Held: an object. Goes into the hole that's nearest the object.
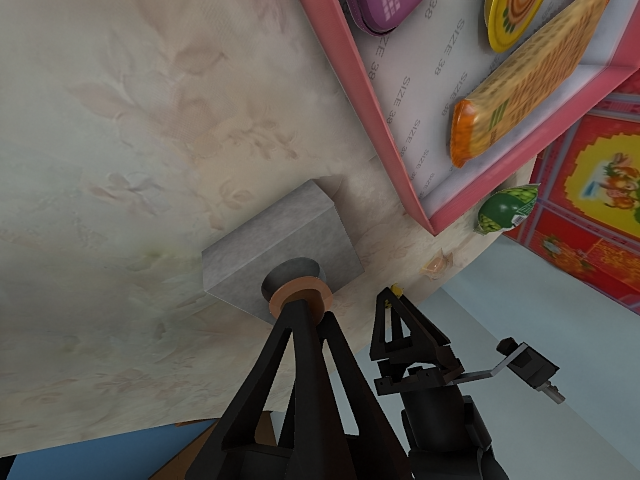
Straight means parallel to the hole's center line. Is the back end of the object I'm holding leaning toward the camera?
Yes.
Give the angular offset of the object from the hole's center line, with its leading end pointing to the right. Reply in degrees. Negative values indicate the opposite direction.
2.9
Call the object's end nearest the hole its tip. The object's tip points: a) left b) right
b
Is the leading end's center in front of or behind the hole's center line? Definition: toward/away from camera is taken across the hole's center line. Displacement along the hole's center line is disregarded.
behind
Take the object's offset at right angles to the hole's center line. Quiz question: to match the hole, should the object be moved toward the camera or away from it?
Toward it
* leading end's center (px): (304, 302)
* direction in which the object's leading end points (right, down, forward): [-0.37, -0.57, 0.73]
